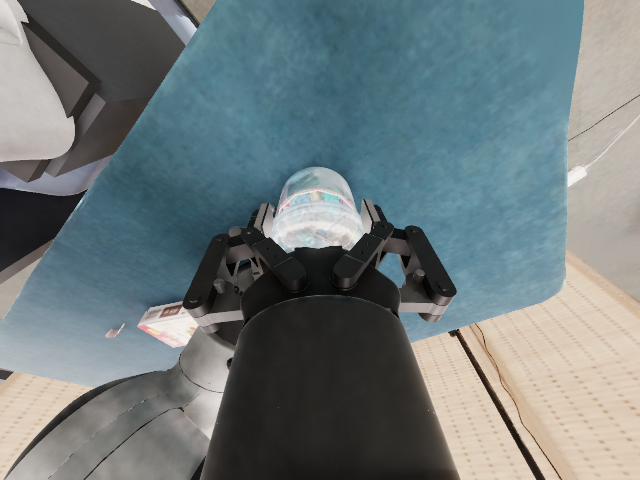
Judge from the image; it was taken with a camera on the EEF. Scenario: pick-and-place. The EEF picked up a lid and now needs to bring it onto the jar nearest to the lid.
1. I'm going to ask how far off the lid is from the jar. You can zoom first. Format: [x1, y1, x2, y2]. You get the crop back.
[230, 130, 390, 290]
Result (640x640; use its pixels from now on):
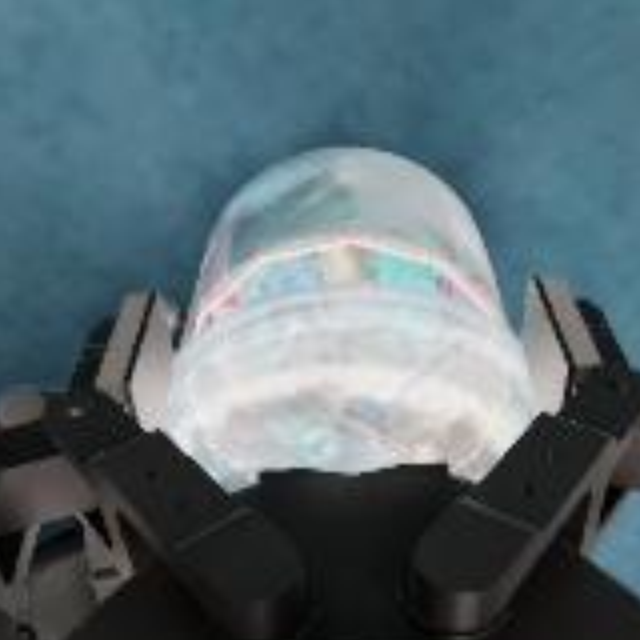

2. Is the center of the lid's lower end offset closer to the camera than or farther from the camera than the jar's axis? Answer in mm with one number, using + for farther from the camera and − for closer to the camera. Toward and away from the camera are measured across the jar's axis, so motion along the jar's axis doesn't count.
-3.7

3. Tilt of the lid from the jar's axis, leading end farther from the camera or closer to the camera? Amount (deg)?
Closer, 11.7°

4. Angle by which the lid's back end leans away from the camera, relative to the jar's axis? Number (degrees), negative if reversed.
11.7

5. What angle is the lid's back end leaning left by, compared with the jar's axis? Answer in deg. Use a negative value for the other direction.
-1.3

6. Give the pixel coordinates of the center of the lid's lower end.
(351, 431)

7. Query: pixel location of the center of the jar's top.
(347, 390)

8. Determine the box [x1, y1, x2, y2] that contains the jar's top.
[186, 240, 509, 507]

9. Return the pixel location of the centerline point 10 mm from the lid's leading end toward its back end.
(352, 461)

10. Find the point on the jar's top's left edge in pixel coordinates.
(185, 393)

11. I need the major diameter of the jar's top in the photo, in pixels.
324 px

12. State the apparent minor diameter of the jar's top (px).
265 px

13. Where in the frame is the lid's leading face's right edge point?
(543, 424)

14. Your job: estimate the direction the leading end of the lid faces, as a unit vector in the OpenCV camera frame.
[-0.05, -0.77, 0.63]

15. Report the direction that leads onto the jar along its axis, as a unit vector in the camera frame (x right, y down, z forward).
[-0.02, -0.63, 0.78]

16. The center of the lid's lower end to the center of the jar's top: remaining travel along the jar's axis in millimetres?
23.6 mm

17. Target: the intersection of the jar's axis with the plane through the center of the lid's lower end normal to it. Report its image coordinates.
(348, 442)

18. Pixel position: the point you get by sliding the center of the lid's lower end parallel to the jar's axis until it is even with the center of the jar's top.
(350, 380)

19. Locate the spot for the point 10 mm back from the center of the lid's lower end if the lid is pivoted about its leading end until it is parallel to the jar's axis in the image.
(351, 456)
